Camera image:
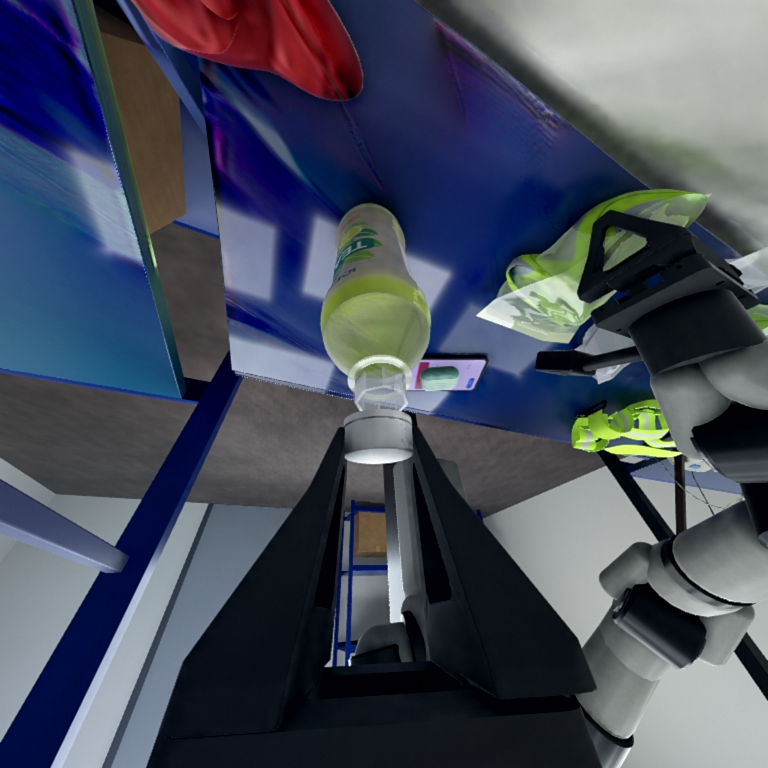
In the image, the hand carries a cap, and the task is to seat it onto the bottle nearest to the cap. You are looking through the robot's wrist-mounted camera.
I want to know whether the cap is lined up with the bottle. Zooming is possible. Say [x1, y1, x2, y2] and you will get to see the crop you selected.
[330, 350, 460, 480]
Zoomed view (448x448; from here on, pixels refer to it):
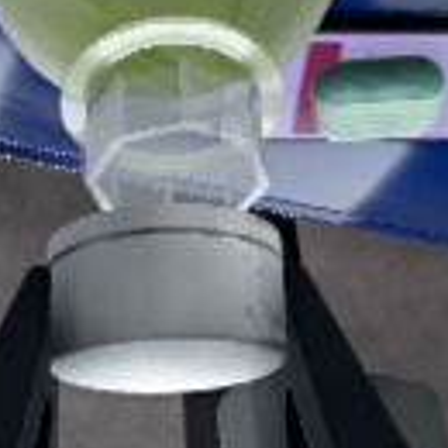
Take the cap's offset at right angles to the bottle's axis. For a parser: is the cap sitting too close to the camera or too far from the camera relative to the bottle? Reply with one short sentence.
It is too far from the camera.
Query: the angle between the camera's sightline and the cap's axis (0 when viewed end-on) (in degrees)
70
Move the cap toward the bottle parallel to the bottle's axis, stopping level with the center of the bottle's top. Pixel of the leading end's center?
(163, 214)
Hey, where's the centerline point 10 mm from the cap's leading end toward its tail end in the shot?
(167, 322)
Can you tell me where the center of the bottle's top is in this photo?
(177, 182)
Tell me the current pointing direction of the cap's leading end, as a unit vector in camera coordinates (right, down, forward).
[-0.04, -0.88, 0.48]
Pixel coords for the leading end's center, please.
(165, 248)
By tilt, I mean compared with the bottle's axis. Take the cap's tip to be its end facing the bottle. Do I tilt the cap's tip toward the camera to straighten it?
No.
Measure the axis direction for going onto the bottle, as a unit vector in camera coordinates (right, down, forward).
[-0.05, -0.74, 0.68]
